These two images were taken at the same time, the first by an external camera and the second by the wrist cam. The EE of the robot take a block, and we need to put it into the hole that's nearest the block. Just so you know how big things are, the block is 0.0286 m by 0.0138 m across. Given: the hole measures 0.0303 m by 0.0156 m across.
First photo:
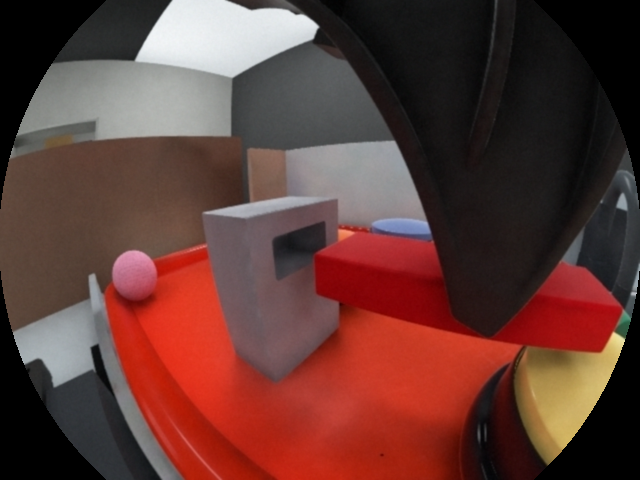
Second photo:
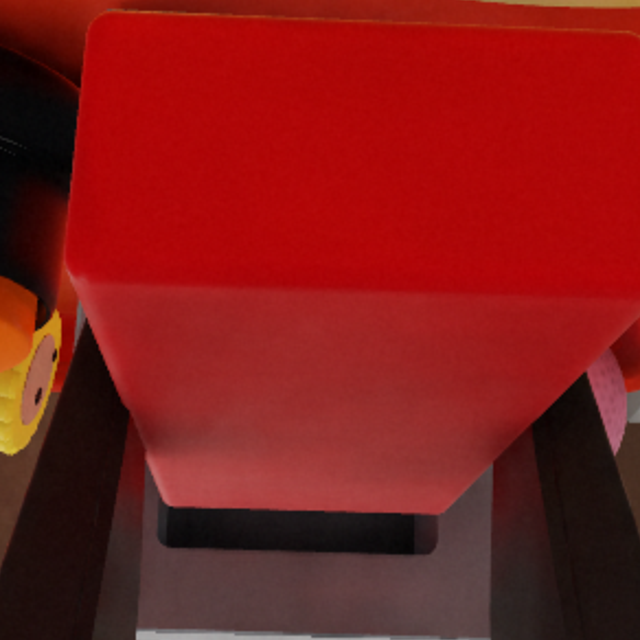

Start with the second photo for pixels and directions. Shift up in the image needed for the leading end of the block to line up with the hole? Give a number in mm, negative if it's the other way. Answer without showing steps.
-1.5
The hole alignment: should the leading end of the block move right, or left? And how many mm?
0.1 mm left
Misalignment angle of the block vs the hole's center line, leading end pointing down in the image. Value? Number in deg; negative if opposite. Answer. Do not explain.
0
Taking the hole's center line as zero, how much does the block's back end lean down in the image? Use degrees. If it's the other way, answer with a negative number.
0
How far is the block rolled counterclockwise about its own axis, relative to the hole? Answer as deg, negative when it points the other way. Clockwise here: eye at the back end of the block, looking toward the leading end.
0
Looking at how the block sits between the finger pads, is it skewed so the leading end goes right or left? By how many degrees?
0°
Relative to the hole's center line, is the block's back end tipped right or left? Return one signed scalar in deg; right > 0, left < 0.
-1
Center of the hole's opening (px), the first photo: (303, 248)
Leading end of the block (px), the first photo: (337, 259)
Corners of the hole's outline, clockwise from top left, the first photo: (271, 238), (325, 220), (326, 255), (276, 282)
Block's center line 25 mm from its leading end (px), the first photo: (410, 274)
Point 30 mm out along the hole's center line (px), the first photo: (379, 263)
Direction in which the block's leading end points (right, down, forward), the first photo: [-0.82, -0.14, 0.56]
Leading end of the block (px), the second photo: (307, 439)
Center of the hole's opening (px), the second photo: (299, 475)
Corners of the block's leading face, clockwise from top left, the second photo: (170, 365), (447, 374), (448, 516), (160, 507)
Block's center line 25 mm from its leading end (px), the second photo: (317, 393)
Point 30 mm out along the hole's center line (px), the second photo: (312, 431)
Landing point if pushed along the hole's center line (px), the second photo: (301, 460)
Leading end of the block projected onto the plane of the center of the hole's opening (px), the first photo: (303, 252)
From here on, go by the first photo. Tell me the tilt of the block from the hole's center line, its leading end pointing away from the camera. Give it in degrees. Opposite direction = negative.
-1
